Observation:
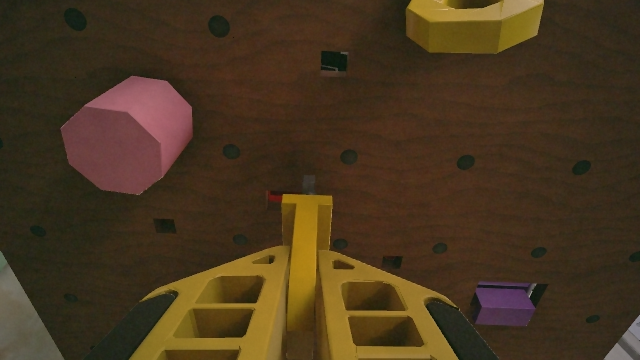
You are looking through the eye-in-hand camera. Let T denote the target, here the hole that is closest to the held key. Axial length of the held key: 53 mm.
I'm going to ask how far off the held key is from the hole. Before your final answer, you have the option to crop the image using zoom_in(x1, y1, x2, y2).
zoom_in(150, 60, 450, 360)
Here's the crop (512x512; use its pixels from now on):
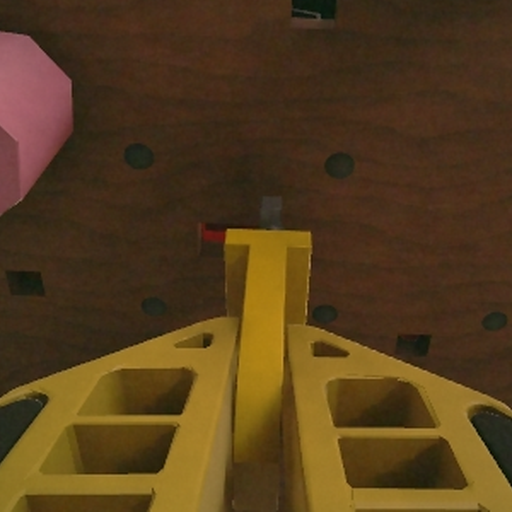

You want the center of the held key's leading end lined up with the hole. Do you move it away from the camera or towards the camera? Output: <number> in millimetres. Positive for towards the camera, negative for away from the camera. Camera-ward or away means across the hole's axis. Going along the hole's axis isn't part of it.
-10.9

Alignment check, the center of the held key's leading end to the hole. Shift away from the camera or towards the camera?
Away

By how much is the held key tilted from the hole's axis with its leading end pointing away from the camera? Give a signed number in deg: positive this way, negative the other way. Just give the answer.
-4
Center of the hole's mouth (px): (239, 241)
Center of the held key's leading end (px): (270, 228)
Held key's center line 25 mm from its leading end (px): (265, 325)
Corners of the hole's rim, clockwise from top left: (197, 223), (282, 226), (280, 259), (198, 255)
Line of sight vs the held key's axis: 39 deg
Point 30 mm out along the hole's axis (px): (225, 342)
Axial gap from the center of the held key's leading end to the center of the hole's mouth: 9.3 mm
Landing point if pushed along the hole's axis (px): (272, 202)
